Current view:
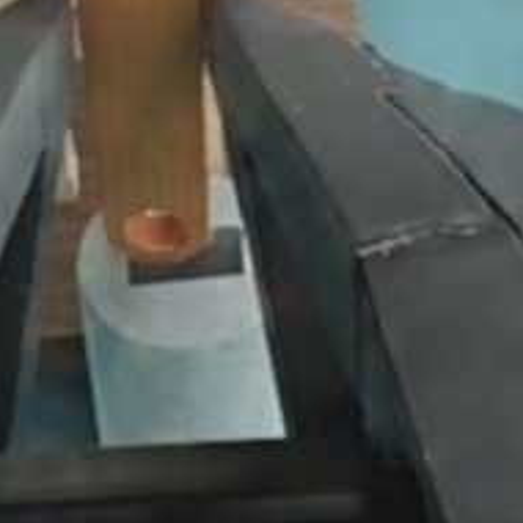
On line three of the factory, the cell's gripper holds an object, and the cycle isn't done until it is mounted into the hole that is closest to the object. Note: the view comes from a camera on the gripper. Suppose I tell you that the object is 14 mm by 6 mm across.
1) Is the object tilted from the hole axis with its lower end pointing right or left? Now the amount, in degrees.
0.1° left
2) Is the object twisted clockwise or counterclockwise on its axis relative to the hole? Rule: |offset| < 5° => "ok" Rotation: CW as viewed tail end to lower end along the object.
clockwise
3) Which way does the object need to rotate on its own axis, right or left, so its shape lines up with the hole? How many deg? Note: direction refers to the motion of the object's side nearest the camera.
7.7° right
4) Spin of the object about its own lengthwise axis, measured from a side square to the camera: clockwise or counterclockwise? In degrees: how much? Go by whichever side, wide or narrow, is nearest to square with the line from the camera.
7.7° clockwise
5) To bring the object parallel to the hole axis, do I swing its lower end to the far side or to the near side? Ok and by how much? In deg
1.2° to the near side
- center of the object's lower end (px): x=160, y=244
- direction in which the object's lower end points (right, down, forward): [-0.01, 0.74, 0.67]
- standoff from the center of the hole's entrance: 3 mm
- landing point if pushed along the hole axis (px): x=162, y=259
